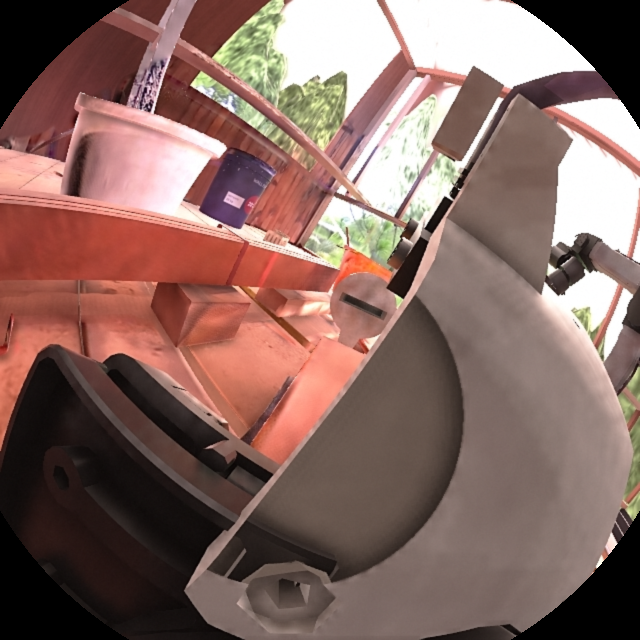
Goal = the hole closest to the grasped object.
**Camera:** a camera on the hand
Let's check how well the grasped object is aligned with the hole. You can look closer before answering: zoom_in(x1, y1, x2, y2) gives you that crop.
zoom_in(280, 260, 430, 410)
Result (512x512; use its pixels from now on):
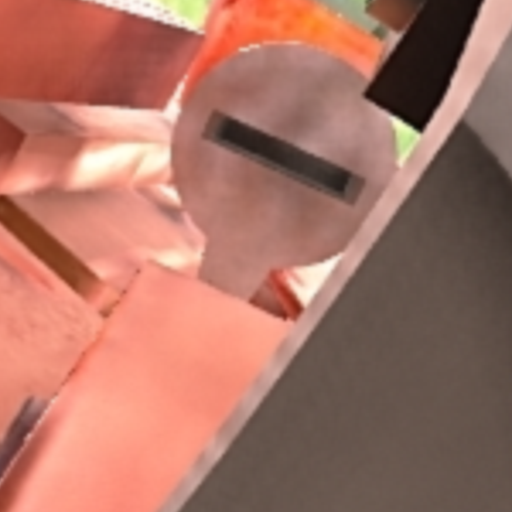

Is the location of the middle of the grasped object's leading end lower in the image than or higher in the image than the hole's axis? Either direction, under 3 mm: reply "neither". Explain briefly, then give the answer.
Leading end at (244, 319), hole at (284, 158)
Gap along the axis ≈ 169.1 mm
Pushed straight in, it lands at (261, 204)
Its miss has a component of 46.9 px down in the image
Scale that way ≈ 2.06 px/mm
Offset = 46.9 / 2.06 = 22.8 mm
So: lower

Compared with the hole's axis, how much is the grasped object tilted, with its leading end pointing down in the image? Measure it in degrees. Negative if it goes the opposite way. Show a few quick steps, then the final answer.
Leading end at (244, 319)
50 mm back along its center line: (225, 397)
If it were straight, that would be at (234, 387)
The difference has a component of 10.7 px down in the image
At about 3.76 px/mm, that's 10.7 / 3.76 = 2.8 mm
Its rear end leans asin(2.8 / 50) = 3° that way, so its leading end points up in the image
So: -3

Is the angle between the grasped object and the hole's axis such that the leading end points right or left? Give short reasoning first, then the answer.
Leading end at (244, 319)
50 mm back along its center line: (225, 397)
If it were straight, that would be at (234, 387)
The difference has a component of 9.4 px left
At about 4.13 px/mm, that's 9.4 / 4.13 = 2.3 mm
Its rear end leans asin(2.3 / 50) = 3° that way, so its leading end points right
So: right
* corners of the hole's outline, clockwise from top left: (222, 115), (356, 176), (344, 200), (212, 139)
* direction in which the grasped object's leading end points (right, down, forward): [0.21, -0.26, 0.94]
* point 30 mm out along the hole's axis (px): (284, 168)
